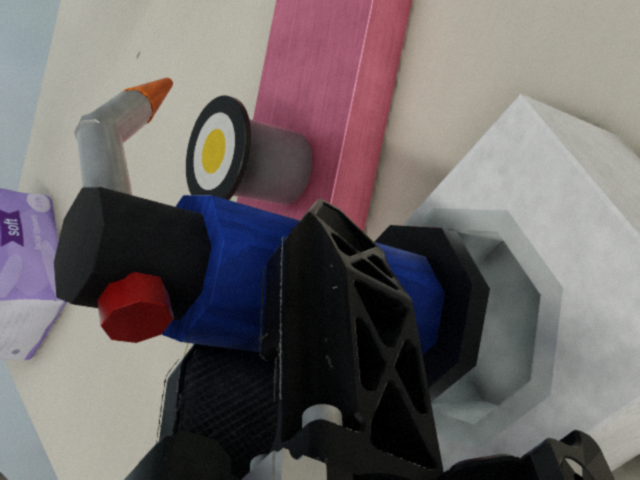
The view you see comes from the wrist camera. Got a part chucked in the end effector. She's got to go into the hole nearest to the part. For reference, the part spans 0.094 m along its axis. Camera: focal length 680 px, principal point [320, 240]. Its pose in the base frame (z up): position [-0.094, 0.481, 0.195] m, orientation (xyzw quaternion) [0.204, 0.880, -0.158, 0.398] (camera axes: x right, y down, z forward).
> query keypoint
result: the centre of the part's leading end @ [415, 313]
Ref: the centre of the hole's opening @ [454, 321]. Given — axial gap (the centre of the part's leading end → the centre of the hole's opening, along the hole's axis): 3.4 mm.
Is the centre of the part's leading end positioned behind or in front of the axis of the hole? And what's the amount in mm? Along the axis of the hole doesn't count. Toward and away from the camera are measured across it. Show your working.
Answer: Leading end at [415, 313], hole at [454, 321]
Gap along the axis ≈ 3.4 mm
Pushed straight in, it lands at [424, 314]
Its miss has a component of 30.5 px away from the viewer
Scale that way ≈ 2.88 px/mm
Offset = 30.5 / 2.88 = 10.6 mm
Answer: 10.6 mm behind
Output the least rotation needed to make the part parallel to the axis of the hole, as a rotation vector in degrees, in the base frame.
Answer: [-5, 2, 0]
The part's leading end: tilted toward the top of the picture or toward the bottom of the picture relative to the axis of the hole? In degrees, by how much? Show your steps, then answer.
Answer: Leading end at [415, 313]
50 mm back along its center line: [266, 282]
If it were straight, that would be at [265, 303]
The difference has a component of 20.6 px toward the top of the picture
At about 4.43 px/mm, that's 20.6 / 4.43 = 4.7 mm
Its tail end leans asin(4.7 / 50) = 5° that way, so its leading end points toward the bottom of the picture
Answer: 5° down
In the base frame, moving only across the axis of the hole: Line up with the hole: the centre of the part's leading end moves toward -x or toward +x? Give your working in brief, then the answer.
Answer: Move toward the bottom of the picture ≈ 1.4 mm, along [0.46, 0.89, 0.00]
Move away from the viewer ≈ -10.6 mm, along [0.89, -0.46, 0.00]
x: 1.4 × 0.46 + -10.6 × 0.89 = -8.8 mm
Answer: -x
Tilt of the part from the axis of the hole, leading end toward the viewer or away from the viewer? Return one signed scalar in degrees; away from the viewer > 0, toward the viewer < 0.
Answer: -1
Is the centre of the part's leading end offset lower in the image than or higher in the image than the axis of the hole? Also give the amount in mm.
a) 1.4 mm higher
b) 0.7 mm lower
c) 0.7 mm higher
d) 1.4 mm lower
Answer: a
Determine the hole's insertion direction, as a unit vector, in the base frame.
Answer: [0.00, 0.00, -1.00]
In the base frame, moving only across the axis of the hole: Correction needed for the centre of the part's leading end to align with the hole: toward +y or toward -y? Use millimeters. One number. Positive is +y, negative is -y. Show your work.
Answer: Move toward the bottom of the picture ≈ 1.4 mm, along [0.46, 0.89, 0.00]
Move away from the viewer ≈ -10.6 mm, along [0.89, -0.46, 0.00]
y: 1.4 × 0.89 + -10.6 × -0.46 = 6.1 mm
Answer: 6.1
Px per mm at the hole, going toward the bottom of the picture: 3.8
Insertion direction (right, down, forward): [0.77, 0.12, 0.63]
